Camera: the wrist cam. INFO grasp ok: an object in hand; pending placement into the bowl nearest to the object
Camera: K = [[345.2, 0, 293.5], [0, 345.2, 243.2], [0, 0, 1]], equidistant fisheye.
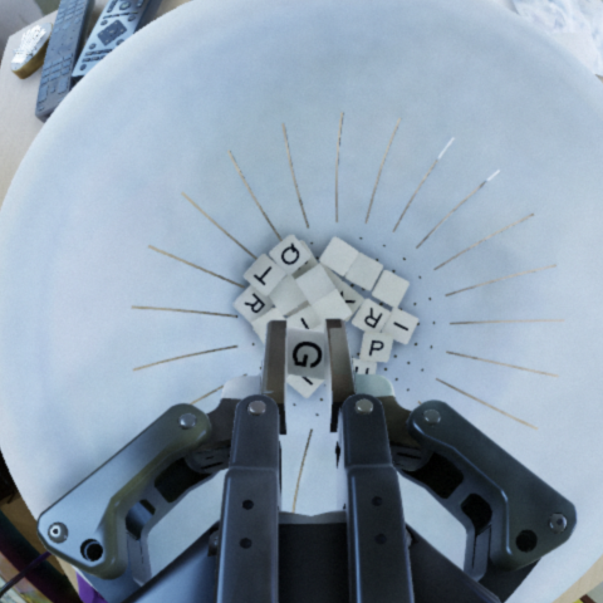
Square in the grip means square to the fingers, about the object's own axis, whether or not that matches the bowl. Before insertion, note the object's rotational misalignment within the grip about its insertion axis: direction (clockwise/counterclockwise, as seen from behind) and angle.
Clockwise, 11°
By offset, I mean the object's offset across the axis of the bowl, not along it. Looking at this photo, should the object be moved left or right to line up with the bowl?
It should be moved right.
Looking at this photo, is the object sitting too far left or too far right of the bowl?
It's sitting too far left.
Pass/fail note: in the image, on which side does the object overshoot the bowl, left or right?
Left
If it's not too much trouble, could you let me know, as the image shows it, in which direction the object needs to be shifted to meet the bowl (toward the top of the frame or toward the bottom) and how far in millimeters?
Toward the top of the frame, 3.7 mm
